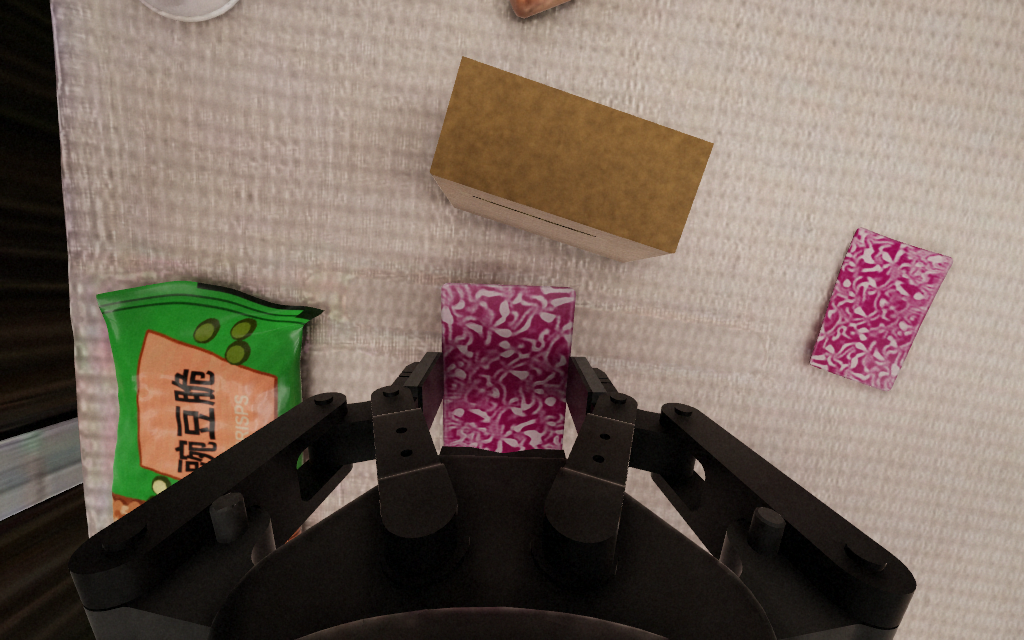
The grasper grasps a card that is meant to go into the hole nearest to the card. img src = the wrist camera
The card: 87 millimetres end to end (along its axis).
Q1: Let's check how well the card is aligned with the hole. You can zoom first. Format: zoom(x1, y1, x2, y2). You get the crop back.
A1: zoom(330, 60, 730, 460)
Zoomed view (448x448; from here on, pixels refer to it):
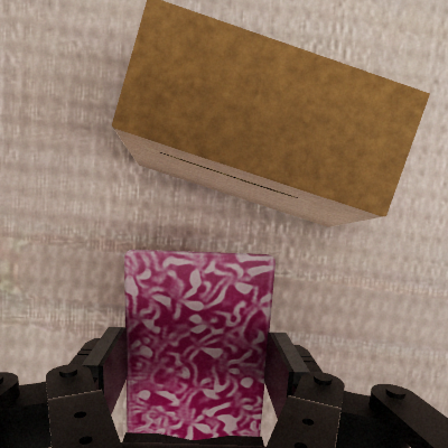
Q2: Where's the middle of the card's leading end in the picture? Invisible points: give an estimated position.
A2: (200, 251)
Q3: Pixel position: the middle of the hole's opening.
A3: (229, 175)
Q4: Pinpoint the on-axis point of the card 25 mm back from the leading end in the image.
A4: (198, 314)
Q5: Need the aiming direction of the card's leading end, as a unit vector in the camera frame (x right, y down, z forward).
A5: [0.04, -0.96, -0.26]
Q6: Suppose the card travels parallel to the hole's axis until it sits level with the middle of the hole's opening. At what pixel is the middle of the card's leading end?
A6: (226, 167)
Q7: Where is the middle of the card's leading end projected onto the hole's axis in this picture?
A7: (204, 253)
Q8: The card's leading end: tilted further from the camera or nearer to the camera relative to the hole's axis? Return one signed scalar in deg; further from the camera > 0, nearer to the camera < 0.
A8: -10
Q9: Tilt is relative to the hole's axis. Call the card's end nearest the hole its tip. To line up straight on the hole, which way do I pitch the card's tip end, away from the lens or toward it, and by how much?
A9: Away from the lens, 10°
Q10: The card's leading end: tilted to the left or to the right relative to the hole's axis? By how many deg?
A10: 15° left
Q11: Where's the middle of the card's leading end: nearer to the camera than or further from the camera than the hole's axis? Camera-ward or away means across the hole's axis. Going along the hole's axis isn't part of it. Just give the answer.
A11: Nearer
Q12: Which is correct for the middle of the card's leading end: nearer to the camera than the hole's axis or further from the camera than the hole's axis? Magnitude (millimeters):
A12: 13 mm nearer
